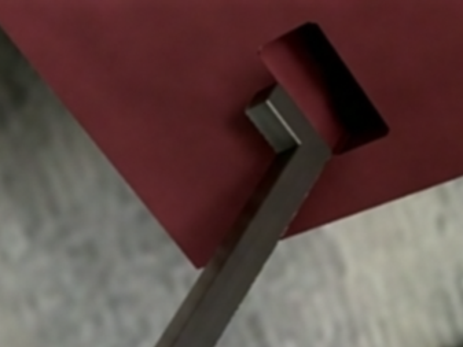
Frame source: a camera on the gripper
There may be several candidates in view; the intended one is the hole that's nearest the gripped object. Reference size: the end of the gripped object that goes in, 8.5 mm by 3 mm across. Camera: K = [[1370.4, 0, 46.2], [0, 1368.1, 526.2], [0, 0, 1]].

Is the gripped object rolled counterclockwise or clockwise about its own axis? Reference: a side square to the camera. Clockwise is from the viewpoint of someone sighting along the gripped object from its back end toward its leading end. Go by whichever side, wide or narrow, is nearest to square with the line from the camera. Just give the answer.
clockwise

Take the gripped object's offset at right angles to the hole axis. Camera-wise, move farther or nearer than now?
Nearer

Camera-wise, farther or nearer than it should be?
Farther

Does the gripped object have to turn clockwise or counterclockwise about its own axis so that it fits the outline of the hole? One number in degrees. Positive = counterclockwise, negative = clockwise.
-1

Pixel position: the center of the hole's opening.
(323, 91)

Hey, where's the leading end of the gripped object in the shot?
(295, 121)

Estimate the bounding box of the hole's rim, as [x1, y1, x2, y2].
[254, 19, 392, 157]

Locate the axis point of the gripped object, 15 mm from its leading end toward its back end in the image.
(225, 231)

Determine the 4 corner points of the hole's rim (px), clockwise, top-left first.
(254, 49), (313, 19), (392, 133), (332, 157)

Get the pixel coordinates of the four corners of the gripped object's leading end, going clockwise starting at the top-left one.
(255, 91), (280, 78), (335, 151), (310, 162)

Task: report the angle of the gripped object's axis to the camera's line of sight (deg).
44

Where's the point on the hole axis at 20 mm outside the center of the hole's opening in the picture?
(226, 240)

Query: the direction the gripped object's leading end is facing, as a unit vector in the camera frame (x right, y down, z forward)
[0.48, -0.75, 0.45]

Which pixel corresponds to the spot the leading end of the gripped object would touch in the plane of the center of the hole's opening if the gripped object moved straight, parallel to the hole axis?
(297, 118)

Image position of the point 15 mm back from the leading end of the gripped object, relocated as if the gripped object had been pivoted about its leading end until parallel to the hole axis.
(224, 229)

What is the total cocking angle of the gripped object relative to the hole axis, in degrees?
1
